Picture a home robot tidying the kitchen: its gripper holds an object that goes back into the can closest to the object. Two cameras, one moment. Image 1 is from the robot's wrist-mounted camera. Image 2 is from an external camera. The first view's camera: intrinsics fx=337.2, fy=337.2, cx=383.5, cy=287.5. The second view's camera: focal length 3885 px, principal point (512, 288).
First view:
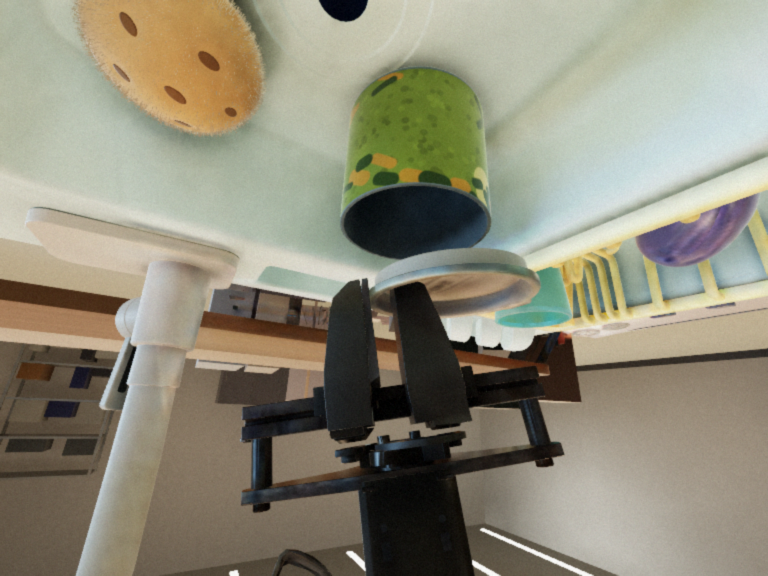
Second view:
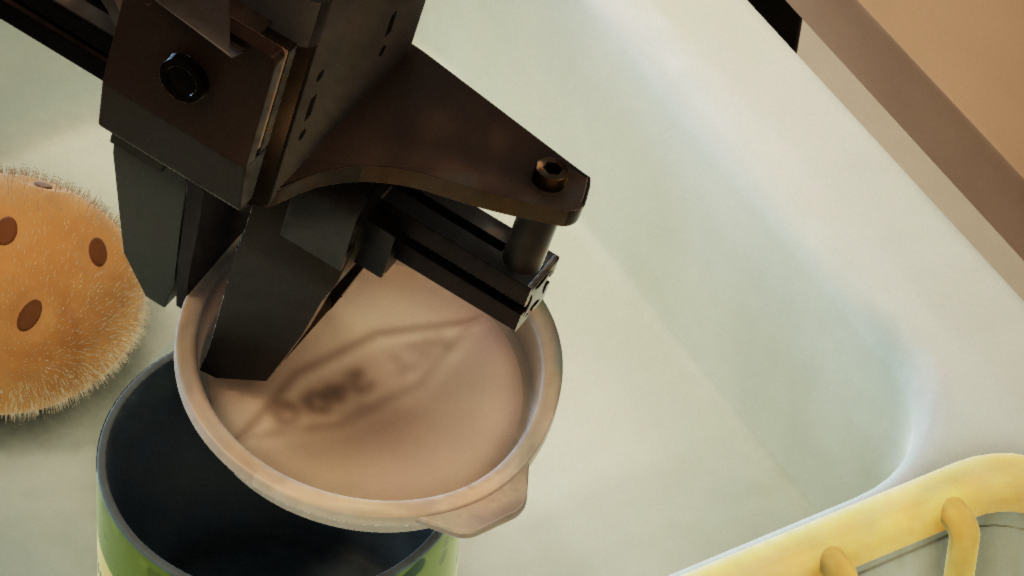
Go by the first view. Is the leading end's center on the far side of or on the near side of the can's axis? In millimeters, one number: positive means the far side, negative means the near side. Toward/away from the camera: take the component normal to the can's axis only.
-1.1

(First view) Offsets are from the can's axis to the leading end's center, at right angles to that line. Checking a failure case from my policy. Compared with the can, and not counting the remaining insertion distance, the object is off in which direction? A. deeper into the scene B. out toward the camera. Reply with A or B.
B

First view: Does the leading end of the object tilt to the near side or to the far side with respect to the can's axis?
near side

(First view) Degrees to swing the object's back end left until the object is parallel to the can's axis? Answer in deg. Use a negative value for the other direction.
+5

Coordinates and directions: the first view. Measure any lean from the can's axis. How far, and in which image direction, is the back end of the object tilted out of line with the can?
5° to the right

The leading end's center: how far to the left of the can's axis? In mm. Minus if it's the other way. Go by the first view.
-14.0

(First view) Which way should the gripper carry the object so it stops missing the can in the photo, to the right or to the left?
It should carry it to the left.
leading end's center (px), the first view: (449, 278)
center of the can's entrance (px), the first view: (414, 230)
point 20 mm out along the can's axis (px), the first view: (413, 273)
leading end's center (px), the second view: (365, 390)
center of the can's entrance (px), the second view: (281, 459)
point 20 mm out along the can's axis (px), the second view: (285, 380)
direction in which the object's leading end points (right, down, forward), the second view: [-0.12, 0.63, 0.76]
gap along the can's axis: 22.7 mm
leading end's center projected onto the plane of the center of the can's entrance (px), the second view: (359, 480)
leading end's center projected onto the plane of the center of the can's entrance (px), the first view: (447, 227)

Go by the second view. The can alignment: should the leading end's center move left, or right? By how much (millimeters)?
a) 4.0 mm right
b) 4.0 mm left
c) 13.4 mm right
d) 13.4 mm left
d
